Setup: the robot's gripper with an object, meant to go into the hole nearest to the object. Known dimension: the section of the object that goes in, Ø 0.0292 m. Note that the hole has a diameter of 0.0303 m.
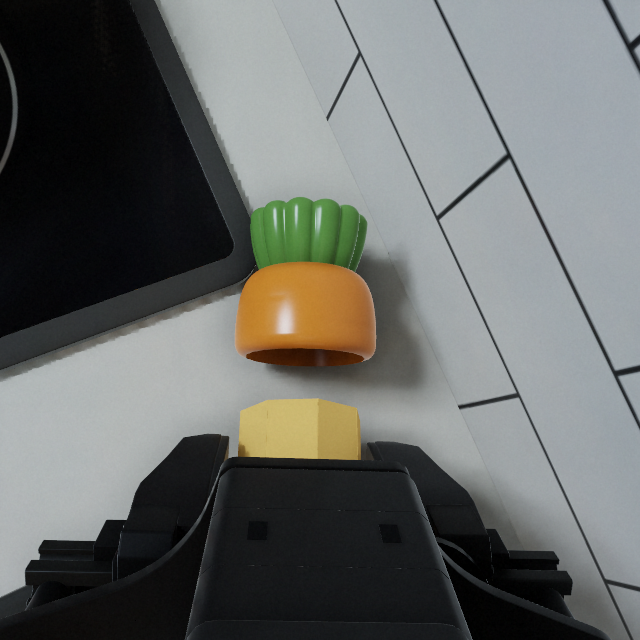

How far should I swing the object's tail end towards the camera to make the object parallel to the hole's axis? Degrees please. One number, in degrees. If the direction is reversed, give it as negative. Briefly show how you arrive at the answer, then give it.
If it were straight, the object would be seen about 86° from end-on
It's seen about 74° from end-on
Its tail end leans 86 - 74 = 12° towards the camera, so its leading end points away from the camera
Final answer: -12
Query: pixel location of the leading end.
[301, 415]
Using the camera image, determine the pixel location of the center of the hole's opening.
[304, 357]
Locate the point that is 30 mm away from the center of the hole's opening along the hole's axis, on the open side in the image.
[302, 476]
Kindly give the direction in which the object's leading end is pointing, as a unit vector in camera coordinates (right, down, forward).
[0.01, -0.92, 0.40]
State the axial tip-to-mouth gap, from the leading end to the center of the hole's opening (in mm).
14.9 mm
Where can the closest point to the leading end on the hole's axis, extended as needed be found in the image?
[303, 415]
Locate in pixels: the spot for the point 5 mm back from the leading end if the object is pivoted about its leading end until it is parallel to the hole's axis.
[301, 435]
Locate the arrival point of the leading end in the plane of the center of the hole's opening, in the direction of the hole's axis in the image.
[303, 357]
